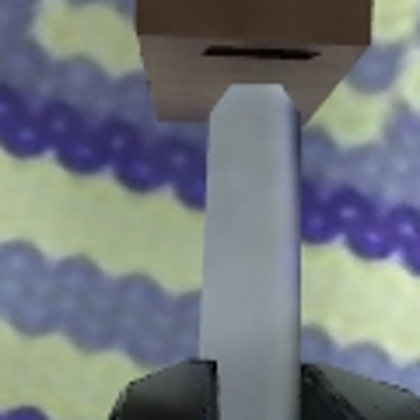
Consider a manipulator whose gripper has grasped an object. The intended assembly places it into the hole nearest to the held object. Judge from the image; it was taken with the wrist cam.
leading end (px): (256, 87)
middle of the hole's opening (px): (260, 53)
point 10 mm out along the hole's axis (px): (258, 141)
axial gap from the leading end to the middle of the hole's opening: 3.1 mm
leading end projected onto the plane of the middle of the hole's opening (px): (257, 60)

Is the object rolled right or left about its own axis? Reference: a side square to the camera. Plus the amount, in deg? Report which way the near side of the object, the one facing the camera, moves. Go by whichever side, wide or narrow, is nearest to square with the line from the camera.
left, 7°

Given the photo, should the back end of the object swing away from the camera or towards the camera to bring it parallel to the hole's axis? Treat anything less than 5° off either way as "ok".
away

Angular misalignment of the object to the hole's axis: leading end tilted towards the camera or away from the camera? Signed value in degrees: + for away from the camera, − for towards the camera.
+7

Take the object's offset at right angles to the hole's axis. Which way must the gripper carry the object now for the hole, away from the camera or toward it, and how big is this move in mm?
Toward the camera, 3.4 mm.

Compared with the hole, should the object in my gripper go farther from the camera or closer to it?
It should go closer to the camera.

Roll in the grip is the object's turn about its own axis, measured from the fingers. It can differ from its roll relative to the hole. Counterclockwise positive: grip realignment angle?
-11°

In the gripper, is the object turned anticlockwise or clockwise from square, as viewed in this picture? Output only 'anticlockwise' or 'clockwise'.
anticlockwise

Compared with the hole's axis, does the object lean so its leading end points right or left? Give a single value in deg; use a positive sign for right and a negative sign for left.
0

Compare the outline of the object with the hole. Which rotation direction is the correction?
Clockwise

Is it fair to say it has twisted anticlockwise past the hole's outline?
Yes
